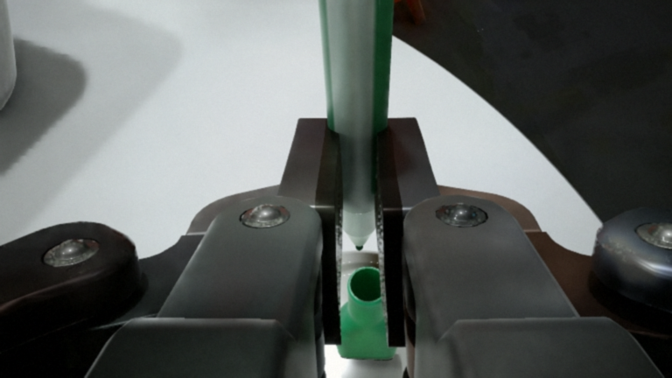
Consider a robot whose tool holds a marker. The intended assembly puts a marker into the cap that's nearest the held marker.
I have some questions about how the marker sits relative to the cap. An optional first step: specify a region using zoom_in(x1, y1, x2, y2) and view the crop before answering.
zoom_in(290, 210, 430, 350)
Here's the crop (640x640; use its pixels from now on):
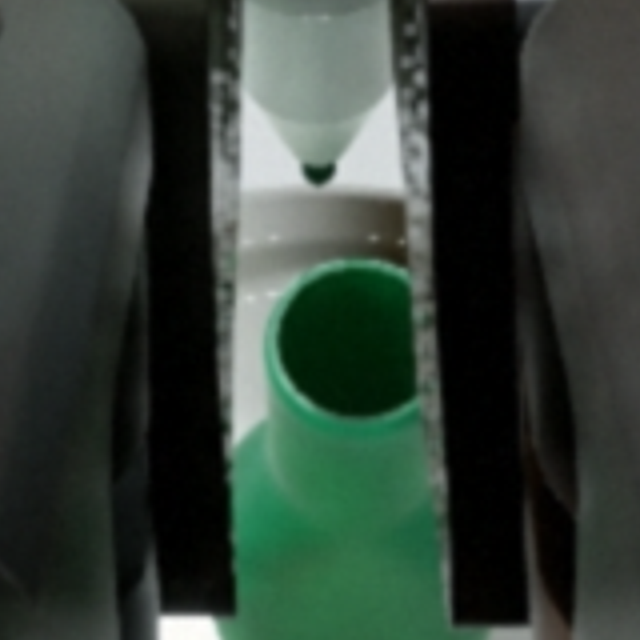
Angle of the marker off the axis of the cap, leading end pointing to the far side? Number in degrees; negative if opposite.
1
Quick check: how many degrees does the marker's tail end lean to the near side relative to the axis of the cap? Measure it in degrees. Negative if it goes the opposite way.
1
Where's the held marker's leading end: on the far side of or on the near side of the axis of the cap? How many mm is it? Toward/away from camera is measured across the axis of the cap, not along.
far side, 2.1 mm
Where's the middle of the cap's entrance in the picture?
(358, 341)
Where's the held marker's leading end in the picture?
(318, 188)
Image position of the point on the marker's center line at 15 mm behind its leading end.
(316, 38)
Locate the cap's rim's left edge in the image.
(275, 339)
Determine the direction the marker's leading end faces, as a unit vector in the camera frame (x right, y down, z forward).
[0.04, 0.57, 0.82]
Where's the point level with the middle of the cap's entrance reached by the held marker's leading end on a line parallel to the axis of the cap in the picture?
(319, 307)
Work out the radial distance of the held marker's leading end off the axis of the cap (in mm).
3.1 mm
